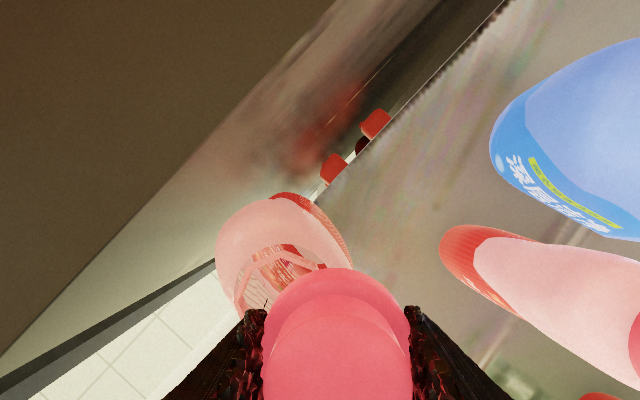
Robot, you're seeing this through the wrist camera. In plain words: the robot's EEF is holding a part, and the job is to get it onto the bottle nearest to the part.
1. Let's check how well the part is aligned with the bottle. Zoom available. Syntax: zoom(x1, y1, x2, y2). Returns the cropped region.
zoom(120, 20, 500, 400)
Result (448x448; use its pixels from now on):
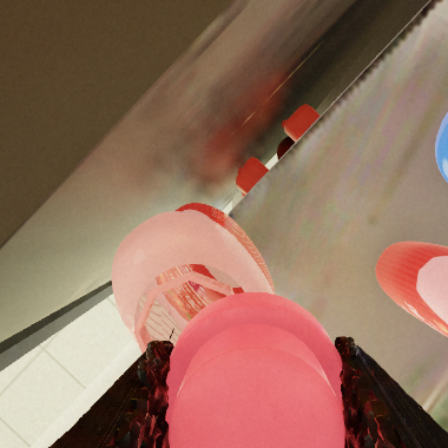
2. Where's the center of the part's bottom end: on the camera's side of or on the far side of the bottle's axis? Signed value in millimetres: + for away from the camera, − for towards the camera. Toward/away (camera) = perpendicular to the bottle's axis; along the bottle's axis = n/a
+0.2
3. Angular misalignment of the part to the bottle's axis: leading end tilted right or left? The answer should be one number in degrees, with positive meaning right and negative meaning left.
+1
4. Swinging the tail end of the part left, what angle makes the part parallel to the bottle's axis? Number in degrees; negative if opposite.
-1
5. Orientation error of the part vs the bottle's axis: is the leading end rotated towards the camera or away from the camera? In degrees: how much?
1° away
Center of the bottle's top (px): [190, 331]
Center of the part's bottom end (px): [254, 377]
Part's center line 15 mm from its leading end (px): [255, 405]
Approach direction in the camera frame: [0.01, -0.01, 1.00]
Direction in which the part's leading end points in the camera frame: [0.03, 0.01, 1.00]
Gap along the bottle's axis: 26.0 mm
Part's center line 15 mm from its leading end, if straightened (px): [256, 407]
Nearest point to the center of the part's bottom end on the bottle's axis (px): [177, 364]
